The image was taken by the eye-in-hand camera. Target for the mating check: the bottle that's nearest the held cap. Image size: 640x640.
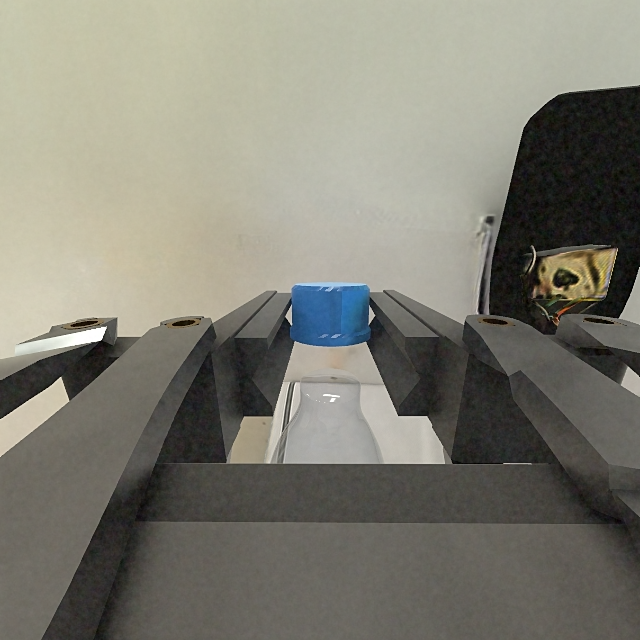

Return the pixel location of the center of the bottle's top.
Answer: (330, 383)
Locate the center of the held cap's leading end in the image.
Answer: (330, 335)
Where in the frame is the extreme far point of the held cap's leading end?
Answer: (330, 326)
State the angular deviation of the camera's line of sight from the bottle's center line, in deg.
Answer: 58
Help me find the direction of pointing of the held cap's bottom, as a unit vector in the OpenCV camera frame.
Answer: [0.00, 0.98, 0.20]
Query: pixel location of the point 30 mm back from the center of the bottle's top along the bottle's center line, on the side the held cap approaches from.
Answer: (331, 316)
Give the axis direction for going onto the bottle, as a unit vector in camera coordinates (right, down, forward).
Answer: [-0.01, 0.95, 0.32]
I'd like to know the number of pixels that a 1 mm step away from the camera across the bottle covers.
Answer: 1.3
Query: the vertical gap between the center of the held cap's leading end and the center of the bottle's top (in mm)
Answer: 20.9
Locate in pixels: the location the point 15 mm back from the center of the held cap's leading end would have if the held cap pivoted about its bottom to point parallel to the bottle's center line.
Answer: (330, 299)
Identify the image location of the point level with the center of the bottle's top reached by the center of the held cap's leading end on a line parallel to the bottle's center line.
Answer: (329, 379)
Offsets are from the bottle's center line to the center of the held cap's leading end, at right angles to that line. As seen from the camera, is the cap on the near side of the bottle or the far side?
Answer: far
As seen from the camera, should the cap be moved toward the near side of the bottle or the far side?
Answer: near
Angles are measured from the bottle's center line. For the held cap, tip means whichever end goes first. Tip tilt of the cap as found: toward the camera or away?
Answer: As found, the tip is tilted 7° toward the camera.
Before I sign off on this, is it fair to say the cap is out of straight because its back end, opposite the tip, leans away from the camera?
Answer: Yes
